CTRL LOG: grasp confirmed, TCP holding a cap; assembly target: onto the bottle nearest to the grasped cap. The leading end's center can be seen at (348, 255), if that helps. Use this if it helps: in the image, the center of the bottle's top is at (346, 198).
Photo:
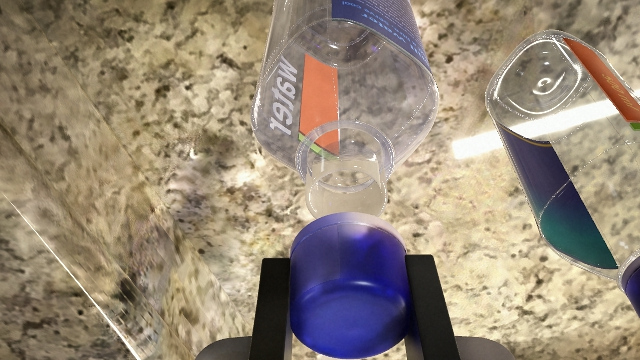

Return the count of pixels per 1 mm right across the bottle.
3.3
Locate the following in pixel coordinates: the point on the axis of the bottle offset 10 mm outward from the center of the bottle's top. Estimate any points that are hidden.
(347, 220)
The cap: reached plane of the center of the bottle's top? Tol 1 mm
No
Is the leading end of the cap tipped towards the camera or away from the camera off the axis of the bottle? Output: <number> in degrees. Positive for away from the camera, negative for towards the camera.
-0.1
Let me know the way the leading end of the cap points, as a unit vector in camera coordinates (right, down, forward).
[0.00, -0.60, 0.80]
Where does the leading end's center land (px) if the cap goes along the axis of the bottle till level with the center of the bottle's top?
(345, 191)
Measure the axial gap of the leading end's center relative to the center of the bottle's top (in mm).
27 mm
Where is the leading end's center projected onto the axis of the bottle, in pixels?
(348, 262)
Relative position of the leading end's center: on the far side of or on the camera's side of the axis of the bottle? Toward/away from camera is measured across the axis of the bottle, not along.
Camera's side
